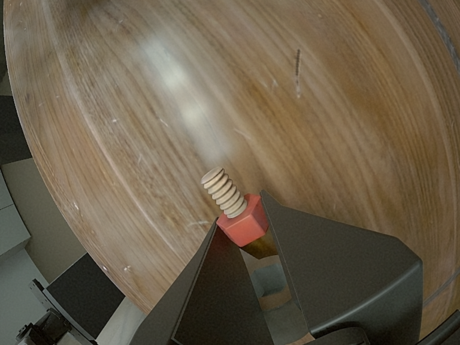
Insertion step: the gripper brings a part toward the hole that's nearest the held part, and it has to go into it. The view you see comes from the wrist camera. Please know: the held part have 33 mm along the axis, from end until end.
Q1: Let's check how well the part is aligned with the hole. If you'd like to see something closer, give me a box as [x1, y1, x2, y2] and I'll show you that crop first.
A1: [130, 115, 360, 345]
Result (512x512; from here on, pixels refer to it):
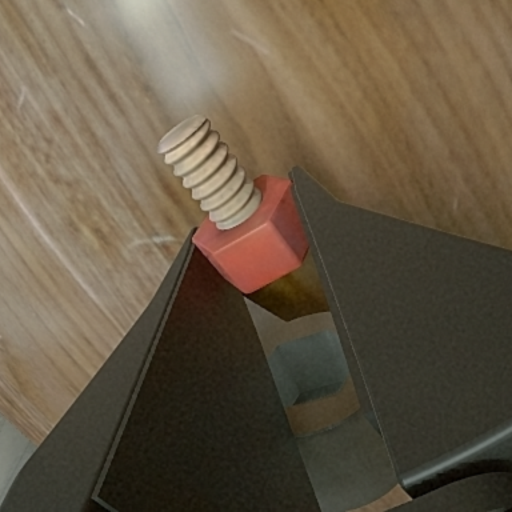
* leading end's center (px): [271, 251]
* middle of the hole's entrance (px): [305, 366]
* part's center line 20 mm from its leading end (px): [218, 182]
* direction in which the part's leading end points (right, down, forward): [0.57, 0.79, 0.24]
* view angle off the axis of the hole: 49°
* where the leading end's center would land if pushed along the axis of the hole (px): [314, 355]
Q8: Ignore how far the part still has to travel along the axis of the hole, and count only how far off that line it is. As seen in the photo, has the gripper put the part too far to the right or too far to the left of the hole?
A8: It has put it too far to the right.
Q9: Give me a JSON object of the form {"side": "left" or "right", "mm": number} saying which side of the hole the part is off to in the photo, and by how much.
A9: {"side": "right", "mm": 3}
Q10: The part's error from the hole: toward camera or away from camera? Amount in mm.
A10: Away from camera, 3 mm.
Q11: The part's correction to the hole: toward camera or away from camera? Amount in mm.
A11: Toward camera, 3 mm.
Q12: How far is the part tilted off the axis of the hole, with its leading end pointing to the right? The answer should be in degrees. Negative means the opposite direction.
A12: 13
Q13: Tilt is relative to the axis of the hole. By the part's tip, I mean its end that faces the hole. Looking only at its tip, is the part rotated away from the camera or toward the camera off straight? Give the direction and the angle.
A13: Away from the camera, 4°
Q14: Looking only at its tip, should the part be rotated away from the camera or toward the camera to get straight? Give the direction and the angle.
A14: Toward the camera, 4°
